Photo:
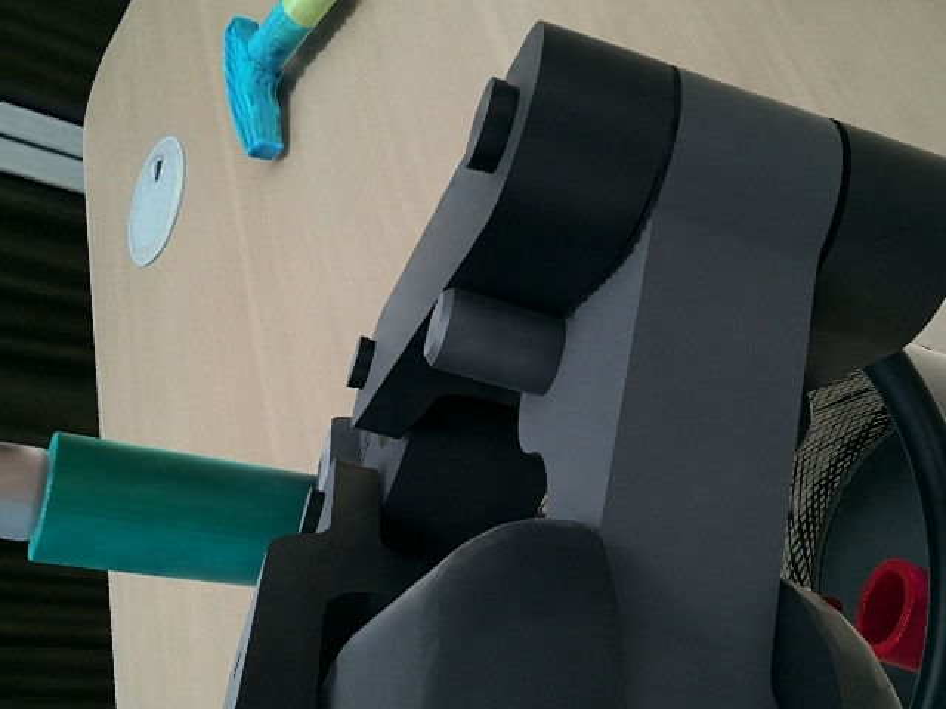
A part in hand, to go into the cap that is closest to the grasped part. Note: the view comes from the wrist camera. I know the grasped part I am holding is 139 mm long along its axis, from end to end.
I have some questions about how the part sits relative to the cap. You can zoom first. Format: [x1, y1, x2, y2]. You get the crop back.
[760, 529, 940, 709]
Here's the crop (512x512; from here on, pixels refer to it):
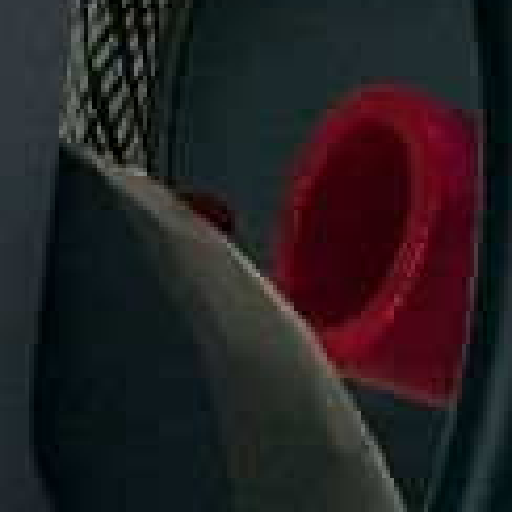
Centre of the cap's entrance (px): (347, 222)
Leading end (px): (225, 227)
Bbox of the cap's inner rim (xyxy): [287, 118, 409, 328]
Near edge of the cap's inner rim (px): (400, 240)
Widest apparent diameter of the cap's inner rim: 215 px
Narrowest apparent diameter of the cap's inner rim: 108 px
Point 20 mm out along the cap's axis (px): (29, 108)
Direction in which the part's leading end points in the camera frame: [0.89, 0.20, 0.40]
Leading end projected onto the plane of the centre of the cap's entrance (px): (278, 246)

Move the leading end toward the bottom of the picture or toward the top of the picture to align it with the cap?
Up

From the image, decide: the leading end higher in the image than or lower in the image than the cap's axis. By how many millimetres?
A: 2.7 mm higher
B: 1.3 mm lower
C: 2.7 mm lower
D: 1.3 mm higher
C

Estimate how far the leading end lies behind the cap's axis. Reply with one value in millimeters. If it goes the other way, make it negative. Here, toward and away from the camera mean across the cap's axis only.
6.9

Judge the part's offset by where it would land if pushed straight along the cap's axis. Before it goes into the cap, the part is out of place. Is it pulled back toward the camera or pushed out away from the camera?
Pushed out

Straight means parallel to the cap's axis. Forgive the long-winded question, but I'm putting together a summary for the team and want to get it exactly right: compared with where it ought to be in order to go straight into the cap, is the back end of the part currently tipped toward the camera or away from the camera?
Toward
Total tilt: 20°
